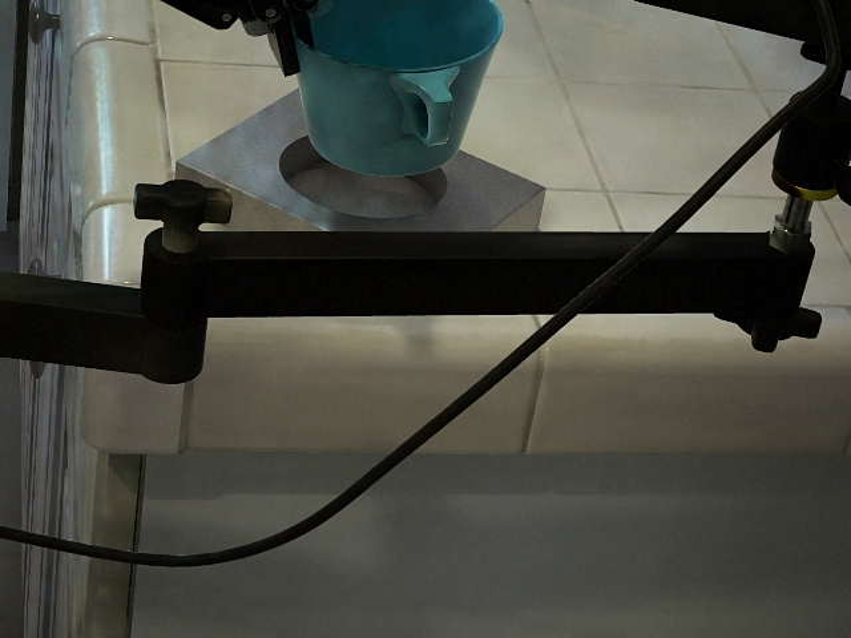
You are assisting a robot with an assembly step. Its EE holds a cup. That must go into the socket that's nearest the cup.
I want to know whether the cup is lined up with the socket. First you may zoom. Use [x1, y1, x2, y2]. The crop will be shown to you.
[240, 0, 590, 350]
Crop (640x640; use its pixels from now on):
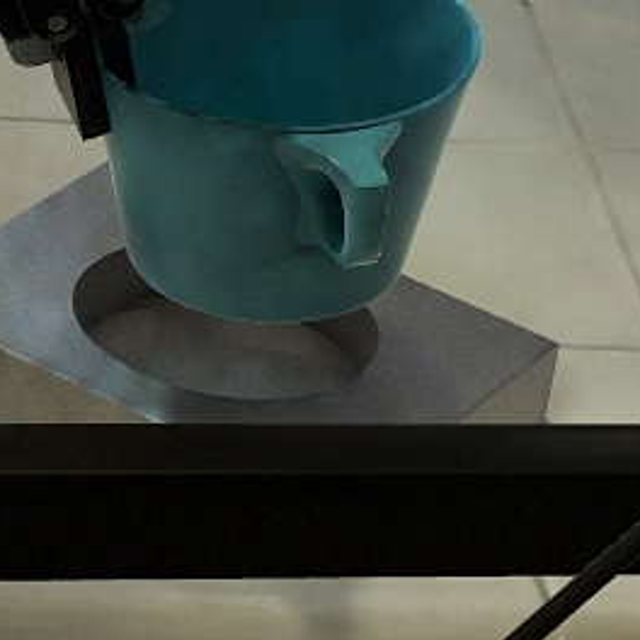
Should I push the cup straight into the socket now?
Not yet. Tilt the cup's upper end 5° right, pivoting on its leading end. Shift the cup 7 mm left and 9 mm away from the camera. Then push it straight in.
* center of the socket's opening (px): [226, 316]
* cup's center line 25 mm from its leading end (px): [269, 169]
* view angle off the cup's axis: 59°
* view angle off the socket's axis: 59°
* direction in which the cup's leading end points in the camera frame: [-0.06, 0.81, 0.58]
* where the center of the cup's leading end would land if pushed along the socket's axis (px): [252, 339]
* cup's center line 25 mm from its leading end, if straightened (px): [278, 169]
